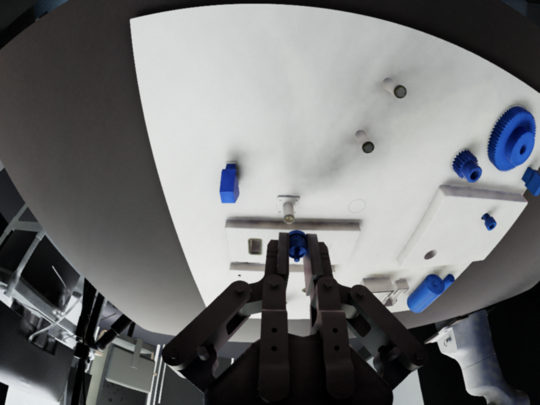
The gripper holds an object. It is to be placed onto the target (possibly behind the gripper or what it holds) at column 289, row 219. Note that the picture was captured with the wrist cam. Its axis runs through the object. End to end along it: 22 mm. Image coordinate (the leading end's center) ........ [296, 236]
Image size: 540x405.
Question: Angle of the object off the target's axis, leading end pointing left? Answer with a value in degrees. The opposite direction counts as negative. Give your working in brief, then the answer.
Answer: Leading end at [296, 236]
20 mm back along its center line: [297, 258]
If it were straight, that would be at [298, 260]
The difference has a component of 0.9 px left
At about 1.54 px/mm, that's 0.9 / 1.54 = 0.6 mm
Its tail end leans asin(0.6 / 20) = 2° that way, so its leading end points right
So: -2
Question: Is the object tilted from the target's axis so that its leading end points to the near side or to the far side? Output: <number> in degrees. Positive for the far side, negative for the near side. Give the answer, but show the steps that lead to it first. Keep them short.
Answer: If it were straight, the object would be seen about 50° from end-on
It's seen about 44° from end-on
Its tail end leans 50 - 44 = 6° to the near side, so its leading end points to the far side
So: +6
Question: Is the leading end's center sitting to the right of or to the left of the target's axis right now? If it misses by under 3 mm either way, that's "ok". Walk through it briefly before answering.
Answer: Leading end at [296, 236], target at [289, 219]
Gap along the axis ≈ 14.0 mm
Pushed straight on, it lands at [295, 222]
Its miss has a component of 5.8 px right
Scale that way ≈ 1.35 px/mm
Offset = 5.8 / 1.35 = 4.3 mm
So: right
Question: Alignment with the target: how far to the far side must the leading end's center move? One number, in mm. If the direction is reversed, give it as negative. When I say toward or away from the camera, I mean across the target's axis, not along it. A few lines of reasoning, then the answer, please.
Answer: Leading end at [296, 236], target at [289, 219]
Gap along the axis ≈ 14.0 mm
Pushed straight on, it lands at [295, 222]
Its miss has a component of 3.0 px to the far side
Scale that way ≈ 0.93 px/mm
Offset = 3.0 / 0.93 = 3.2 mm
So: -3.2
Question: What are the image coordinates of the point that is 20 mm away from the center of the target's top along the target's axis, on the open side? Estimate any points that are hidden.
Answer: [290, 240]
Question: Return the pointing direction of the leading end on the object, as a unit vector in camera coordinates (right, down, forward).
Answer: [0.05, -0.59, 0.81]
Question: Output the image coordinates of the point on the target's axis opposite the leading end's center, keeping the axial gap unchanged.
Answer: [290, 234]
